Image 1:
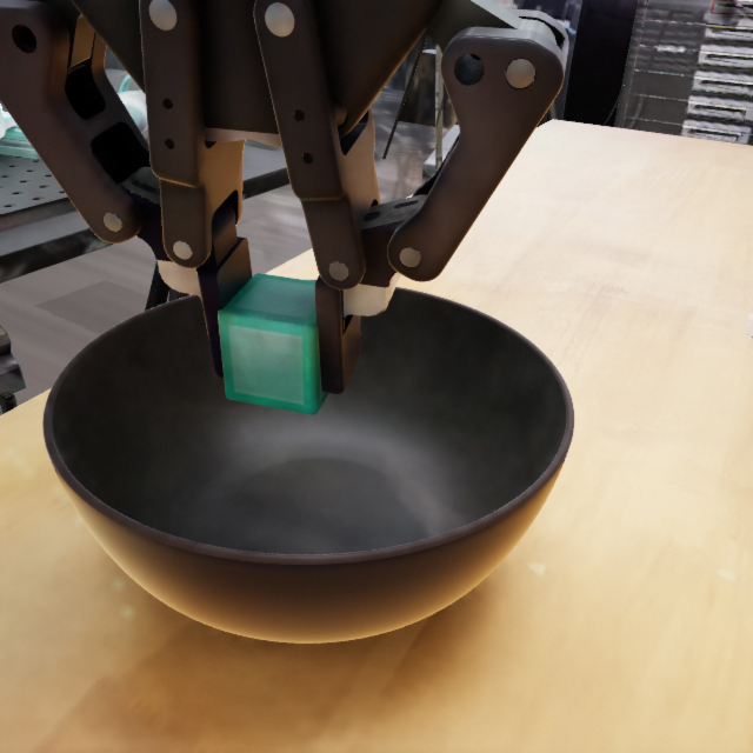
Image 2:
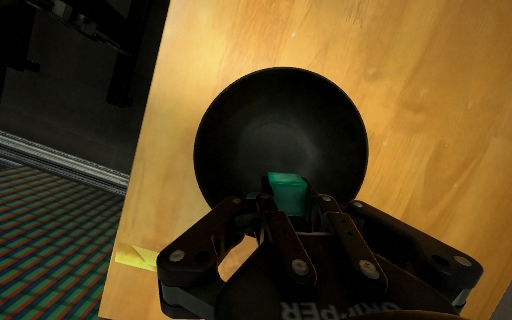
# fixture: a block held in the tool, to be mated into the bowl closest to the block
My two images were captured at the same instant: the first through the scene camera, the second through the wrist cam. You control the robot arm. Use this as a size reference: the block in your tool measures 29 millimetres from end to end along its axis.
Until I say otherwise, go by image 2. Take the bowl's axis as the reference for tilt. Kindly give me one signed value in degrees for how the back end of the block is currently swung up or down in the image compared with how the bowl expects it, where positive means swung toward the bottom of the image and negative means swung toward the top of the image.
+2°
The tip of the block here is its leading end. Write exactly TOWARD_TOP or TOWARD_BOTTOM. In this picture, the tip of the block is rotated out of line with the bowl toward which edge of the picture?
TOWARD_TOP
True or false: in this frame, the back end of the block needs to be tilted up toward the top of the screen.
True
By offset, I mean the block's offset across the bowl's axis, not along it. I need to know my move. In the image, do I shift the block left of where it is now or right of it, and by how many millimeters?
Right of it, 3 mm
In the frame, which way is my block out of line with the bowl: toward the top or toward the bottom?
bottom
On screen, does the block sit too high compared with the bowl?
No
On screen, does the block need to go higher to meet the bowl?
Yes
